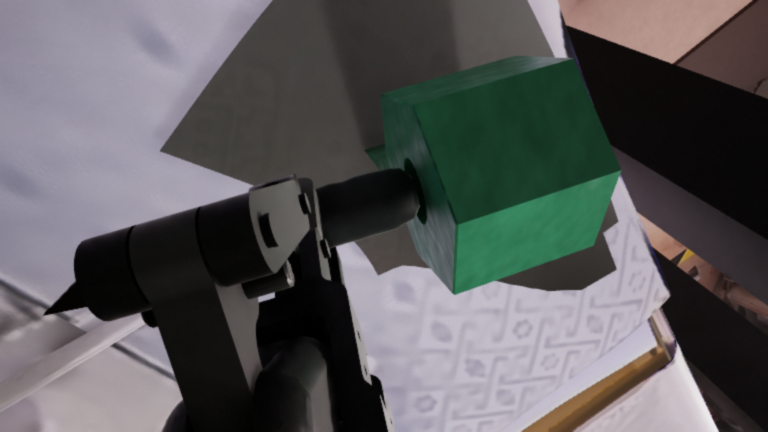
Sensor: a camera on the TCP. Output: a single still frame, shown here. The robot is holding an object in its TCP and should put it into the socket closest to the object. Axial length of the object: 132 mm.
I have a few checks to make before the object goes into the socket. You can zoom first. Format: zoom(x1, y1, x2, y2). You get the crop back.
zoom(270, 120, 460, 310)
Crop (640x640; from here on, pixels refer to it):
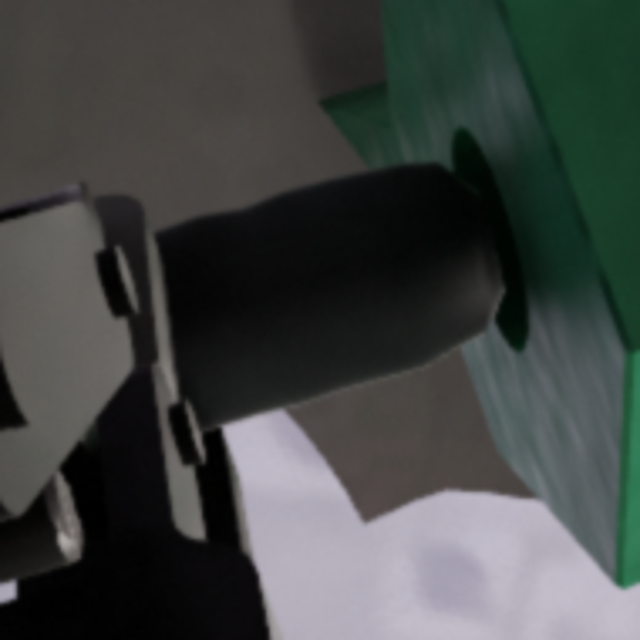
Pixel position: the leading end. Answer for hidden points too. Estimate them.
[491, 243]
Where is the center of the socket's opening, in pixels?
[489, 241]
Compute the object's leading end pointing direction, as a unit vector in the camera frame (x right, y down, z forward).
[0.96, -0.27, 0.05]
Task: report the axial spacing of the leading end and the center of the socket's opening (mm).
1 mm
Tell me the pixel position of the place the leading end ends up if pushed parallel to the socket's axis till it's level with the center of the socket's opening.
[503, 239]
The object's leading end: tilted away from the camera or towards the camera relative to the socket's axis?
Towards
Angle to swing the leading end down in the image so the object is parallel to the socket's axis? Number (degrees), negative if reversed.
-2
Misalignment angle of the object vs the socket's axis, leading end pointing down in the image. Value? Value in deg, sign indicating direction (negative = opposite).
2
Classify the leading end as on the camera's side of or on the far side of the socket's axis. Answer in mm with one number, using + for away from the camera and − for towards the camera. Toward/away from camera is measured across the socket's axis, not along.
-6
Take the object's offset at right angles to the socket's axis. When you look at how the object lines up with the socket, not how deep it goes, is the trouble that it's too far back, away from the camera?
No
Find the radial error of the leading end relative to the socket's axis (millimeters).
6 mm
